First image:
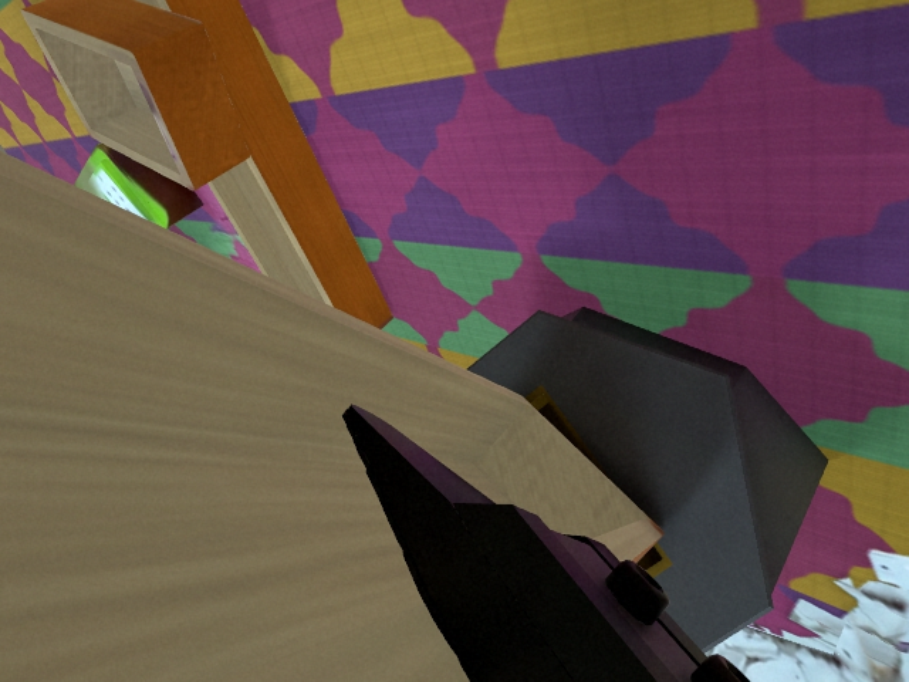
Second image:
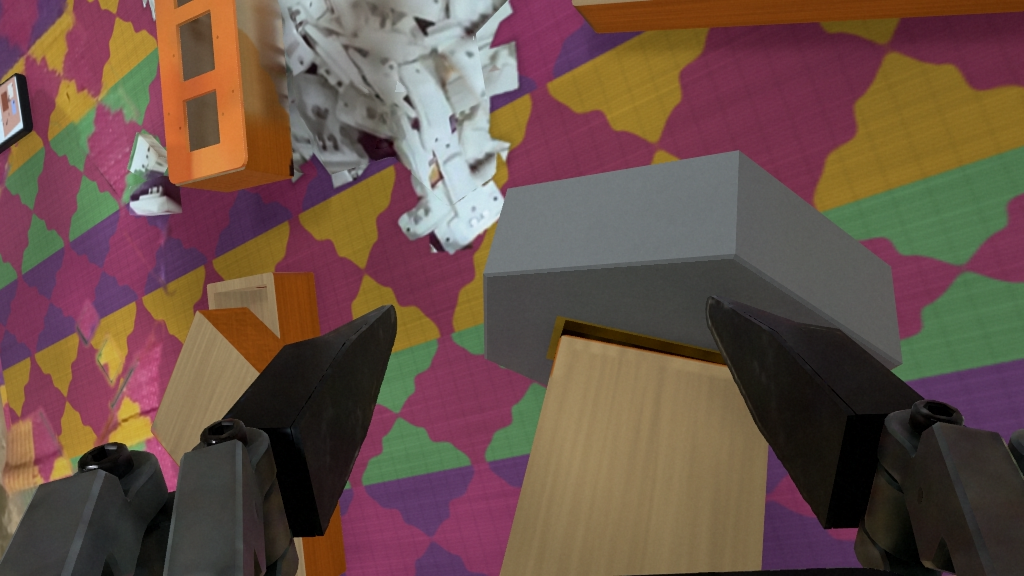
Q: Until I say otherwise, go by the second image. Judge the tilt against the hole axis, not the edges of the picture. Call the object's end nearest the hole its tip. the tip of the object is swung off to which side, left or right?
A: right
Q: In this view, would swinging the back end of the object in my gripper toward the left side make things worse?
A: Yes
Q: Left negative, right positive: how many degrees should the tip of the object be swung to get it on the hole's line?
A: -3°
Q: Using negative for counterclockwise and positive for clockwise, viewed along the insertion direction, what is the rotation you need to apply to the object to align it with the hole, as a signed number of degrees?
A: +10°
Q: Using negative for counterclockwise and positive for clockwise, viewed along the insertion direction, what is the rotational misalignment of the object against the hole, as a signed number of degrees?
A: -10°
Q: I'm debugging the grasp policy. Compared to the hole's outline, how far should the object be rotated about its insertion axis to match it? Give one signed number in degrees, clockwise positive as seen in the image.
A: 10°
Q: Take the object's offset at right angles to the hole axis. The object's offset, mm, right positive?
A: 1.3 mm
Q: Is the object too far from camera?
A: Yes
